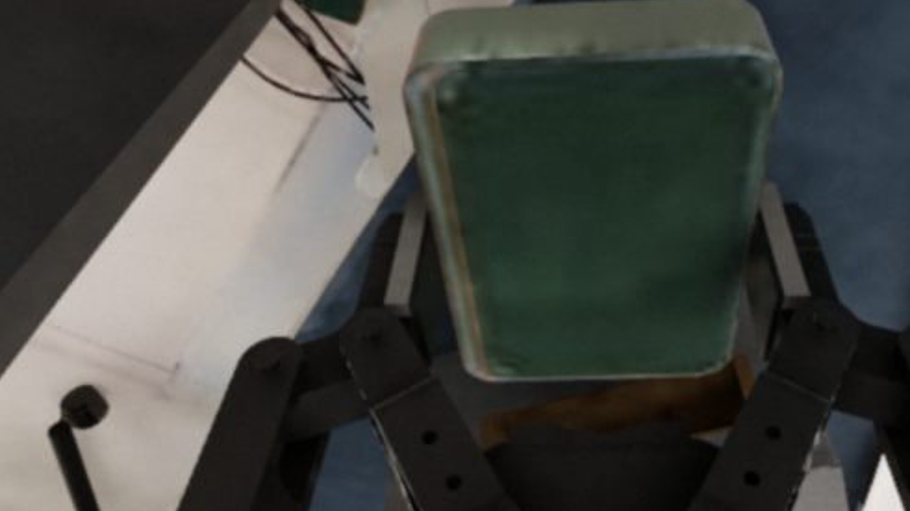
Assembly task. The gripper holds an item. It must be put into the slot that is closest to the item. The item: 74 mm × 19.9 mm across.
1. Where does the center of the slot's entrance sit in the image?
(614, 419)
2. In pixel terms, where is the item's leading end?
(595, 350)
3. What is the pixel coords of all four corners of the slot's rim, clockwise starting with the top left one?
(494, 417), (732, 359), (751, 421), (491, 480)
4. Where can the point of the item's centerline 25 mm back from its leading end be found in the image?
(594, 296)
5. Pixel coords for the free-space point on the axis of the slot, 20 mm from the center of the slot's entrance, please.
(596, 375)
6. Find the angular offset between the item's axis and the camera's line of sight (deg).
34
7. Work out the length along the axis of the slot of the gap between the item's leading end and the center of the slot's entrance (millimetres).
19.2
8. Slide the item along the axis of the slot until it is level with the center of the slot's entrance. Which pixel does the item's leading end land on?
(612, 392)
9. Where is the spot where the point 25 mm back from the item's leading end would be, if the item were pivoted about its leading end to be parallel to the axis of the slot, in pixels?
(570, 290)
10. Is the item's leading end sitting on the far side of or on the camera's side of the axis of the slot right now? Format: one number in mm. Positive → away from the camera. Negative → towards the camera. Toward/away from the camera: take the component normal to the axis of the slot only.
+9.5
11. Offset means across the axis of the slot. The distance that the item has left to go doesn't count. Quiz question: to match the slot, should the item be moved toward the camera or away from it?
Toward it
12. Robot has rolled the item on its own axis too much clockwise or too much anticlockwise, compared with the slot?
clockwise
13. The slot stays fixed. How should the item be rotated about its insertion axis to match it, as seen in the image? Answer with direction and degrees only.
counterclockwise 4 degrees
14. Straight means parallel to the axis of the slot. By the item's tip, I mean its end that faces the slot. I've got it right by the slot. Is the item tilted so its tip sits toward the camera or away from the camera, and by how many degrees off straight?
Tip away from the camera, 12°
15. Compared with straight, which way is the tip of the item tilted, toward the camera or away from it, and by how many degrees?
Away from the camera, 12°
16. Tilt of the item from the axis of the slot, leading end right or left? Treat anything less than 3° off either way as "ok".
left
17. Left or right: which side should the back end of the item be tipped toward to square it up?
Left
